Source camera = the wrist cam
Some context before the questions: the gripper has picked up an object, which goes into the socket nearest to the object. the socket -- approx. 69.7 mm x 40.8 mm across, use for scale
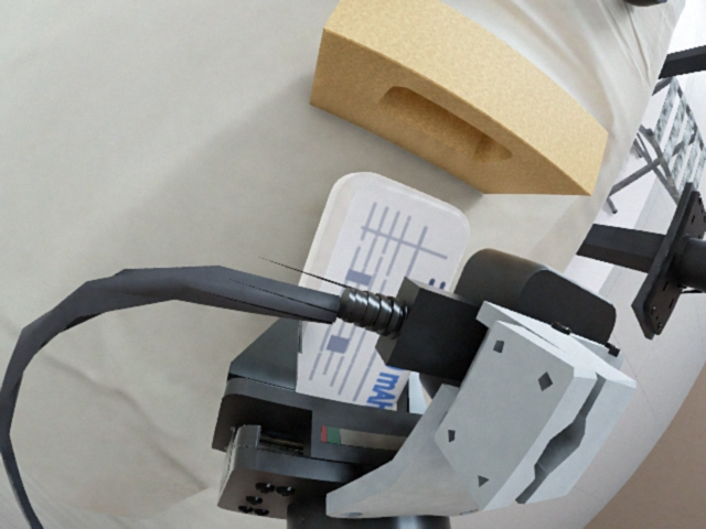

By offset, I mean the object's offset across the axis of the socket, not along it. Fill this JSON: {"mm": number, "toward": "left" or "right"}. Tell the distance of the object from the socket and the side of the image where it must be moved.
{"mm": 4, "toward": "right"}
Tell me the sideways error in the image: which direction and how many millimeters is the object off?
Left, 4 mm
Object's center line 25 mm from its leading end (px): [391, 236]
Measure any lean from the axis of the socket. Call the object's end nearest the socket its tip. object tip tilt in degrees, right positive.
-3
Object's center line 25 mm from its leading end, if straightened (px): [388, 235]
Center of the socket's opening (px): [444, 128]
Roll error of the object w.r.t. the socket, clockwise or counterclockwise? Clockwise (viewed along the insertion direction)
Clockwise
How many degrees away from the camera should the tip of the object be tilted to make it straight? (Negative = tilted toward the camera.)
5°
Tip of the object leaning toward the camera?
Yes
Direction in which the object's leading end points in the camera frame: [0.34, -0.92, -0.17]
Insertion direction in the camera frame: [0.40, -0.91, -0.10]
